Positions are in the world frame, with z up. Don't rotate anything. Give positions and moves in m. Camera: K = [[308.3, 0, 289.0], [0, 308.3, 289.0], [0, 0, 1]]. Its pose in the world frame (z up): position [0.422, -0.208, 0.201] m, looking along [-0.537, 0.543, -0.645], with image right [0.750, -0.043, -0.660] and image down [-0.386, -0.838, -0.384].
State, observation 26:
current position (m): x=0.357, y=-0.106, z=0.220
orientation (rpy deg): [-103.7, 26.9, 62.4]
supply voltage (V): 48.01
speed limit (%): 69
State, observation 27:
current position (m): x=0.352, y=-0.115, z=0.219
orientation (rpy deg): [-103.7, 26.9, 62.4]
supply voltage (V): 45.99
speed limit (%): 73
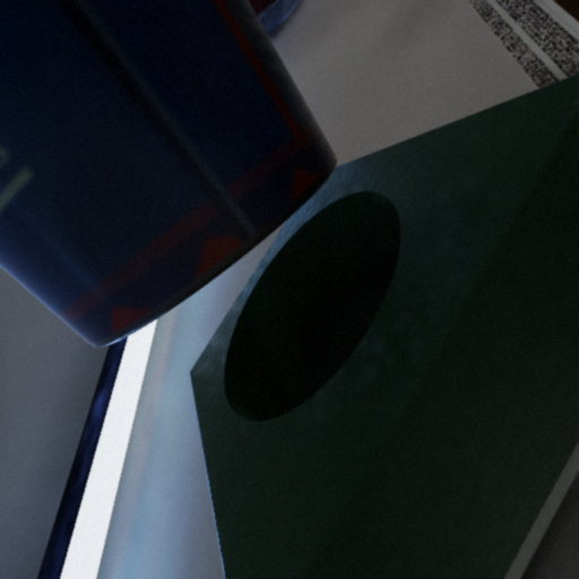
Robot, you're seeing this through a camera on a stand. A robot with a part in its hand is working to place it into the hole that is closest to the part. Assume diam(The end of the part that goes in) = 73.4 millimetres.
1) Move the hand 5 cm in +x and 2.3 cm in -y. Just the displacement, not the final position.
x=0.050, y=-0.023, z=0.000
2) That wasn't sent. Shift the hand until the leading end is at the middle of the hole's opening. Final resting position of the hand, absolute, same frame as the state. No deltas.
x=0.354, y=-0.119, z=0.191
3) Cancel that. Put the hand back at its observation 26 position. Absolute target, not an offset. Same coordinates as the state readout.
x=0.357, y=-0.106, z=0.220
